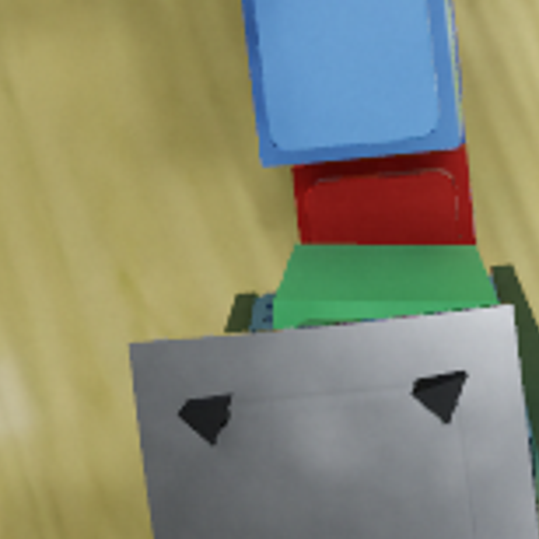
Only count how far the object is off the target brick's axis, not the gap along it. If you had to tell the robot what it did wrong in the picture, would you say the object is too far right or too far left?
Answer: I'd say it's too far right.
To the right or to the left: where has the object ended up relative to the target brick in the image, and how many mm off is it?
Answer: To the right, 3.6 mm
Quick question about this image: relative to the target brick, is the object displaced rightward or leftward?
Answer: It's displaced rightward.
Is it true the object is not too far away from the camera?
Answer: No
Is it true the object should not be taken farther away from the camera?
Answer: Yes
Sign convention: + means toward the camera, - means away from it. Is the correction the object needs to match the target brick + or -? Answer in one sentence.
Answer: The correction is +.
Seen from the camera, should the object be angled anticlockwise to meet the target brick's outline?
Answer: Yes
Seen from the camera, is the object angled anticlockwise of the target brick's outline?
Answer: No
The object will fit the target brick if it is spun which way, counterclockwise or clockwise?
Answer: counterclockwise
